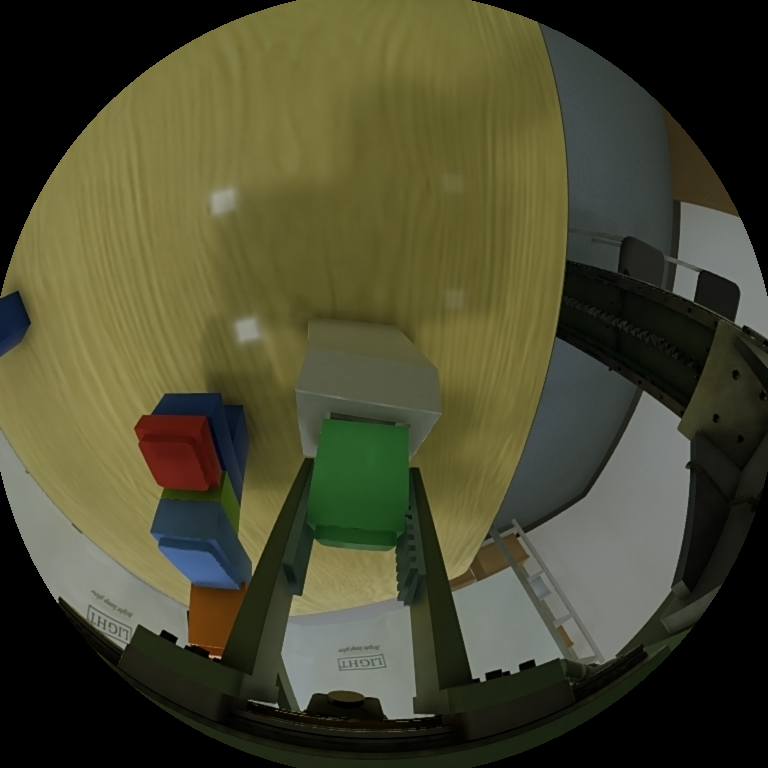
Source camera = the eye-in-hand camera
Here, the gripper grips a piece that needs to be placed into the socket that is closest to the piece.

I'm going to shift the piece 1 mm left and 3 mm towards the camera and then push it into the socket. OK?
No. That move goes the wrong way. Roll the piece 5° clockwise, as seen from its rear end. Move the piece 1 mm left and 3 mm away from the camera. Then guide it straight in.
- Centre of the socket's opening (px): (362, 438)
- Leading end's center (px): (364, 442)
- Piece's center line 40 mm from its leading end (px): (355, 538)
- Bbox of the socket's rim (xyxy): [323, 410, 411, 459]
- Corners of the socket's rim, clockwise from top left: (324, 410), (411, 424), (392, 459), (323, 448)
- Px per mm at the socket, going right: 2.3
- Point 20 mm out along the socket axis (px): (357, 481)
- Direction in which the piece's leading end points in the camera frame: [0.05, -0.77, 0.64]
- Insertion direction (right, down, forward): [0.06, -0.76, 0.64]
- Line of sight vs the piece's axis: 63°
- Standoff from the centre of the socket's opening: 3 mm
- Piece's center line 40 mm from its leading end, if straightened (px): (354, 538)
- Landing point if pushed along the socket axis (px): (364, 435)
